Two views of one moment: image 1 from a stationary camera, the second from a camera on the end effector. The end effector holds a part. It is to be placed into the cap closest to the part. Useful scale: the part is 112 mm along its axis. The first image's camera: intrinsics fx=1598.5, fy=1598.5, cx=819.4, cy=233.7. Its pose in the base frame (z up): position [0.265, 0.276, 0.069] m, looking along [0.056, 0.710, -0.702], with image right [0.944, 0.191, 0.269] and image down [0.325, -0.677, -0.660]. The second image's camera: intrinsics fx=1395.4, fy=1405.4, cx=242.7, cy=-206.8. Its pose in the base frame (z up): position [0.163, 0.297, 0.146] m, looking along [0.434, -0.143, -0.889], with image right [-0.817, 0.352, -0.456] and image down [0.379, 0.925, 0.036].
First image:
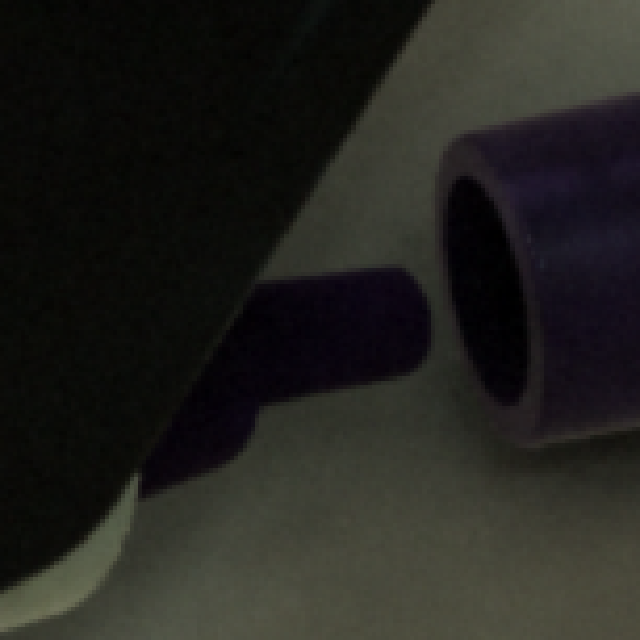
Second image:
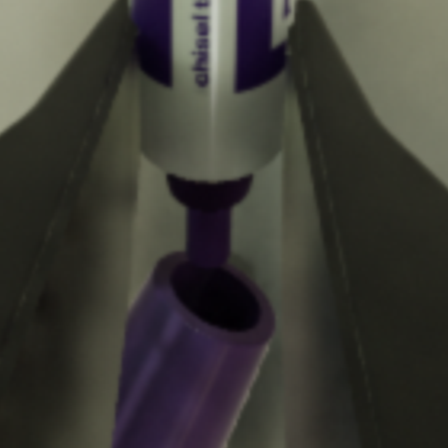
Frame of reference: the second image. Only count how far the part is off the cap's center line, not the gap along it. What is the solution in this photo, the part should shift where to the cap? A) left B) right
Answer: B
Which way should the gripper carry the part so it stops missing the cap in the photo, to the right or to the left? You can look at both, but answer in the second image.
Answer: It should carry it to the right.
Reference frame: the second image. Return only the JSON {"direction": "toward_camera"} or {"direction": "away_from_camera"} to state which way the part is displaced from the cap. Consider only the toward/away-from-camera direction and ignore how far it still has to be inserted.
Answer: {"direction": "toward_camera"}
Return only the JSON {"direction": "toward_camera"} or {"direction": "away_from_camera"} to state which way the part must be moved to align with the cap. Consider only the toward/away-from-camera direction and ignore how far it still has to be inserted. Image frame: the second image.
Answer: {"direction": "away_from_camera"}
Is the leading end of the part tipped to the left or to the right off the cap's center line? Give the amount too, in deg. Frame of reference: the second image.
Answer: Right, 19 degrees
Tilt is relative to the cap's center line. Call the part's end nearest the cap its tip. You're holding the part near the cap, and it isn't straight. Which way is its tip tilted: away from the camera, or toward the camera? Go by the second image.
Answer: away
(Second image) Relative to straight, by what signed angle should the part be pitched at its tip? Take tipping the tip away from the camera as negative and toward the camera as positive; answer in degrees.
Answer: +18°
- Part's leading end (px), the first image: (428, 315)
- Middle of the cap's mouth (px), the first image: (484, 291)
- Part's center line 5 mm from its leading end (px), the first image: (337, 330)
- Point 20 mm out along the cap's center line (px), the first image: (23, 388)
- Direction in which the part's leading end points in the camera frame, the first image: [0.57, -0.09, 0.82]
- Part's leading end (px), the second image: (208, 264)
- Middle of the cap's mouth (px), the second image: (215, 295)
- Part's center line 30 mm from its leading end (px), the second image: (211, 44)
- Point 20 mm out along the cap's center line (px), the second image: (291, 148)
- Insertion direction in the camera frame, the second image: [-0.41, 0.88, 0.24]
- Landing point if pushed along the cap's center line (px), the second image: (195, 290)
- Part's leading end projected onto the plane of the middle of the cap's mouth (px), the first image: (502, 299)
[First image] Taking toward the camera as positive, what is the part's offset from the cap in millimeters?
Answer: 2.5 mm
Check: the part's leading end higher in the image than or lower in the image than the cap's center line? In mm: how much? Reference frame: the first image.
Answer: Lower, 0.5 mm
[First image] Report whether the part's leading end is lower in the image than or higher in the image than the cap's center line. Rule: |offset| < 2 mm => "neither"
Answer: neither
